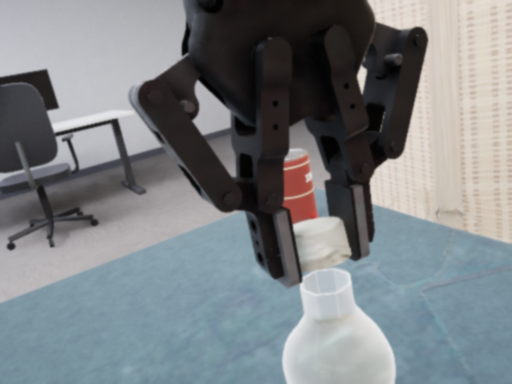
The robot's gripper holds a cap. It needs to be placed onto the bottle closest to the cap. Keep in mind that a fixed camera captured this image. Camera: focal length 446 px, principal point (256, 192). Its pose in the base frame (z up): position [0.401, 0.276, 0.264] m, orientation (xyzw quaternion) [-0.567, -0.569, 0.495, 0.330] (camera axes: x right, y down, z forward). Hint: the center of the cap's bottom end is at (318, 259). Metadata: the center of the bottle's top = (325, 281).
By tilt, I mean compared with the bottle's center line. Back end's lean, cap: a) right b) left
b

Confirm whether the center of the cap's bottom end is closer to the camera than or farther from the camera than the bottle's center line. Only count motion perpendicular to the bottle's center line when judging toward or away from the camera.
Farther

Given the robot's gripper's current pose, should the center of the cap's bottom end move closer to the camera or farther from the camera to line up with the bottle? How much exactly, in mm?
2.5 mm closer

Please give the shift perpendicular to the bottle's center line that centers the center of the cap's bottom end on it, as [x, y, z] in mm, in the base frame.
[2.4, 1.7, 0.0]

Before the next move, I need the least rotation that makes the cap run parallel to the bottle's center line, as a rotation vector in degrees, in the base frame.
[-5, 9, 0]

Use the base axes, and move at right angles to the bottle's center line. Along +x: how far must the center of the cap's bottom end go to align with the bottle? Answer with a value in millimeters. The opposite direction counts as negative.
2.4

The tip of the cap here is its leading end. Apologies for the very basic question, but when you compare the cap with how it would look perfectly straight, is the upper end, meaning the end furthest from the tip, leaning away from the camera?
Yes

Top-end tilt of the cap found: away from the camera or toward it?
The top end is tilted 9.6° away from the camera.

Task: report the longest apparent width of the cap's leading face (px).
66

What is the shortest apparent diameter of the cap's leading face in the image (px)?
20

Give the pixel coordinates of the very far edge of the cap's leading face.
(317, 250)

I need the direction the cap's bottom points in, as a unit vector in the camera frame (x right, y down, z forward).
[0.25, 0.96, 0.12]

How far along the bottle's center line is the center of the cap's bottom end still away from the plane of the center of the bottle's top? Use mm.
10.9 mm

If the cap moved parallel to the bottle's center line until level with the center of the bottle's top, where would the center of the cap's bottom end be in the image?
(321, 279)

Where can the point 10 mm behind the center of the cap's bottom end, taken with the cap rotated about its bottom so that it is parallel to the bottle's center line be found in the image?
(315, 240)
